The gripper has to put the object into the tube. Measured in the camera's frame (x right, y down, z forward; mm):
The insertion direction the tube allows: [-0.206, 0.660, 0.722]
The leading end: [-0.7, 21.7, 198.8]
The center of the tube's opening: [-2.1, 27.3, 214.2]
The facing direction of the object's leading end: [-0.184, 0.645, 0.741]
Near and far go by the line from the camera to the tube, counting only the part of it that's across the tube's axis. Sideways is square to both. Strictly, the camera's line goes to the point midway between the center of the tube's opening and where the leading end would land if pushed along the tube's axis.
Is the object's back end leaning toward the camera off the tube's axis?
Yes
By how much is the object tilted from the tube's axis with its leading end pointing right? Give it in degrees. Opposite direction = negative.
1
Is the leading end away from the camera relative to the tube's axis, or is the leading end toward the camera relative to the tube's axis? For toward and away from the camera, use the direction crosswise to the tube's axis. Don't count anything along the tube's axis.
Toward
